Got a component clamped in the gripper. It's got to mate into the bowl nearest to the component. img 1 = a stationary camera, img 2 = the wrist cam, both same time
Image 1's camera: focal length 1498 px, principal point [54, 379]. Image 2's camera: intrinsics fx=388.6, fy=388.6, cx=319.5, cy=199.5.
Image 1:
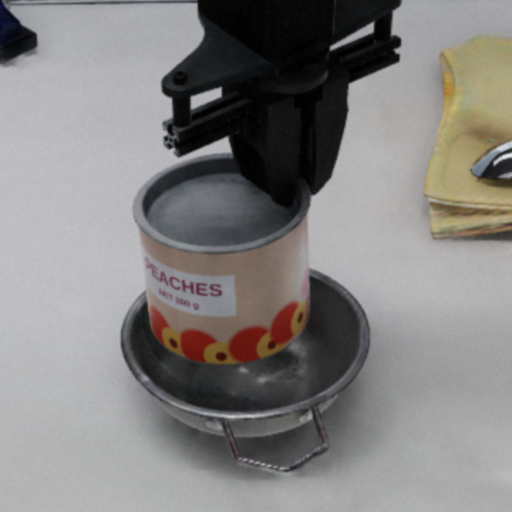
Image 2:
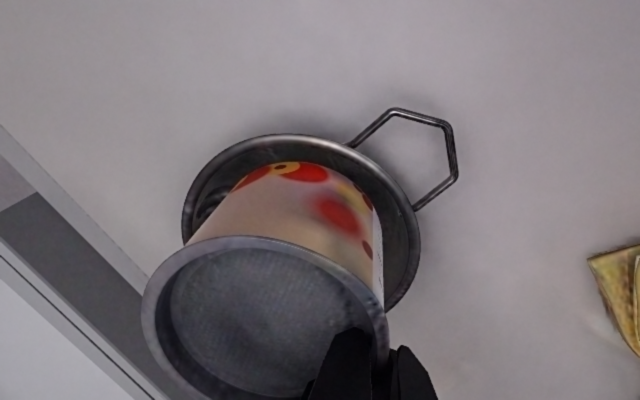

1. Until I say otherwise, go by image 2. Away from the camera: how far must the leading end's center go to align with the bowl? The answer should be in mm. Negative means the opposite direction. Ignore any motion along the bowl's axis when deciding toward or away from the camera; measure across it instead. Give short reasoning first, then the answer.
Image 2: leading end at [300, 237], bowl at [296, 249]
Image 1: leading end at [229, 314], bowl at [244, 332]
Let g be the gap along the axis, d the offset away from image 2's camera, and s the offset to the right in image 2
s ≈ -0.3 mm
In image 2 it looks -5.0 mm out along the axis: 0.61 g + 0.79 d = -5.0
In image 1 it looks 7.2 mm out along the axis: 0.76 g - 0.51 d + 0.42 s = 7.2
Solving: g = 3.6 mm, d = -9.1 mm
Answer: 9.1

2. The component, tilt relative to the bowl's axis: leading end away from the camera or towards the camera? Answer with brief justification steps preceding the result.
If it were straight, the component would be seen about 35° from end-on
It's seen about 33° from end-on
Its tail end leans 35 - 33 = 2° towards the camera, so its leading end points away from the camera
Answer: away
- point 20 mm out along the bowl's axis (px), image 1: [244, 293]
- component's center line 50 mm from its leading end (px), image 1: [222, 211]
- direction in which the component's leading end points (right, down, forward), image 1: [0.13, 0.75, 0.65]
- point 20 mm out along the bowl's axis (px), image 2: [286, 281]
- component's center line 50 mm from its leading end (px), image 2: [268, 330]
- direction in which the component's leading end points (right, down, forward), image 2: [0.13, -0.43, 0.89]
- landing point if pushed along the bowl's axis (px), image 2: [301, 232]
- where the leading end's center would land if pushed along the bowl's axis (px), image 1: [229, 321]
